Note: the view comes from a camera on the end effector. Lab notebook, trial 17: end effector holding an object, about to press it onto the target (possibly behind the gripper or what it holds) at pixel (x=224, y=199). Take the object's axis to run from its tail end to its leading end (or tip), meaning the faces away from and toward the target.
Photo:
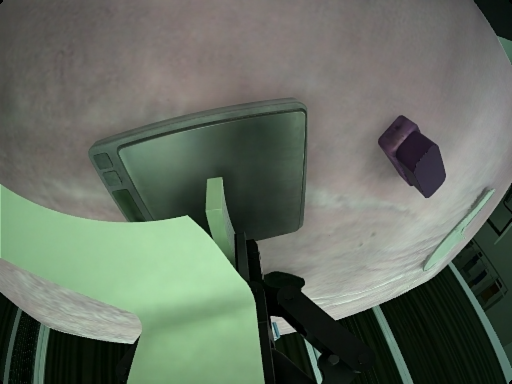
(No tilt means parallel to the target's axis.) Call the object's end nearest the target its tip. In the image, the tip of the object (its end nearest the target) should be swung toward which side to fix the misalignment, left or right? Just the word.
left
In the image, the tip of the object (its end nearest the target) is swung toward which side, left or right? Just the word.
right
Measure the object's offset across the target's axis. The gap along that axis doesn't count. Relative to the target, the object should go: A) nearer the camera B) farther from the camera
A
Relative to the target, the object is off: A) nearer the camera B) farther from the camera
B
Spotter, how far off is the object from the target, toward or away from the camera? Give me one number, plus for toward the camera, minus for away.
-9.2 mm
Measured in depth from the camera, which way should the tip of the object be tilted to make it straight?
Away from the camera
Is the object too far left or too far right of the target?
left
